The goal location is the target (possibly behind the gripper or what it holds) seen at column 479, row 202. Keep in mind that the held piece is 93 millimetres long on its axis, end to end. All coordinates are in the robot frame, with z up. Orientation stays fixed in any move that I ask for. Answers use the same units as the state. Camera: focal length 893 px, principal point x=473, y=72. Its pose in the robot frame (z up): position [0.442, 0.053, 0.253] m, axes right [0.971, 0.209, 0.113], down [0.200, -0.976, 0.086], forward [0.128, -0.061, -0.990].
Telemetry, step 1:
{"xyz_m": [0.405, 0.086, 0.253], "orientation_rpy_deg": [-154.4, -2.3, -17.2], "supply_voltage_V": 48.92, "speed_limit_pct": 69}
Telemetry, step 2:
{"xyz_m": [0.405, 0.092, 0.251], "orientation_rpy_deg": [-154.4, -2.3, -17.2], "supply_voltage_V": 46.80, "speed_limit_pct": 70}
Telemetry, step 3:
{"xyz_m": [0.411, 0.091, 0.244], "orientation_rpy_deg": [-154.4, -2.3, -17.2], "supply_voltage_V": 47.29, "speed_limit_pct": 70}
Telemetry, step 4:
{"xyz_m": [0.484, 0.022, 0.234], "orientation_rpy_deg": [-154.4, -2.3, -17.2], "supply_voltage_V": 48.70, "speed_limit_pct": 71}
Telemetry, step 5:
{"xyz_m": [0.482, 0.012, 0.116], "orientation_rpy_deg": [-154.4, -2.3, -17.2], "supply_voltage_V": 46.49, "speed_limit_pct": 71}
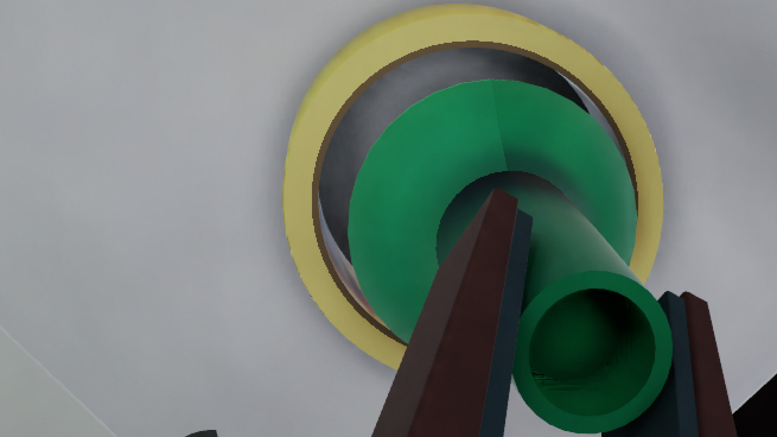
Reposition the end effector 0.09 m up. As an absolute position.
[0.482, 0.012, 0.206]

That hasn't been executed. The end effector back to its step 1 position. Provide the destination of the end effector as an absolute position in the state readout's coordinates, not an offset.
[0.405, 0.086, 0.253]

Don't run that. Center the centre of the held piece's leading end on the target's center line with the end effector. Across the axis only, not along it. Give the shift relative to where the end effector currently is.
[-0.003, 0.003, 0.000]

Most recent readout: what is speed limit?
71%
